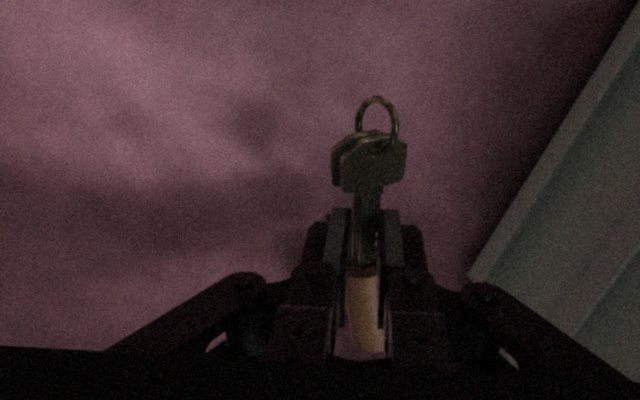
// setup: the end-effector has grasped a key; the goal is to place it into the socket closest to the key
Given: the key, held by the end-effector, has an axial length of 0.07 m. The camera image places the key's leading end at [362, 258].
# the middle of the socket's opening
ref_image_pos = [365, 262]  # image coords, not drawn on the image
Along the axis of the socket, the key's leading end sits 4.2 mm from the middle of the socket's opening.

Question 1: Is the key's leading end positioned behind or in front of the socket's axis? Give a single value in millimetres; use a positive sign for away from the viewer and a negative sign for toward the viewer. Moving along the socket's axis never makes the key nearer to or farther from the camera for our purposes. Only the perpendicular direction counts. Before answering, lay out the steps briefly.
Leading end at [362, 258], socket at [365, 262]
Gap along the axis ≈ 4.2 mm
Pushed straight in, it lands at [364, 267]
Its miss has a component of 5.4 px toward the viewer
Scale that way ≈ 1.6 px/mm
Offset = 5.4 / 1.6 = 3.4 mm
So: -3.4

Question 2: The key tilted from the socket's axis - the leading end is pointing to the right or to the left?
left

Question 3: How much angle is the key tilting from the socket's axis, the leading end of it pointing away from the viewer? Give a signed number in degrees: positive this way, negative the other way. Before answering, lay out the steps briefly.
If it were straight, the key would be seen about 55° from end-on
It's seen about 36° from end-on
Its rear end leans 55 - 36 = 19° toward the viewer, so its leading end points away from the viewer
So: 19
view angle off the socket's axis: 55°
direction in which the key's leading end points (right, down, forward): [0.03, 0.66, 0.75]
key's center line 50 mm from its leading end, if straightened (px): [345, 131]
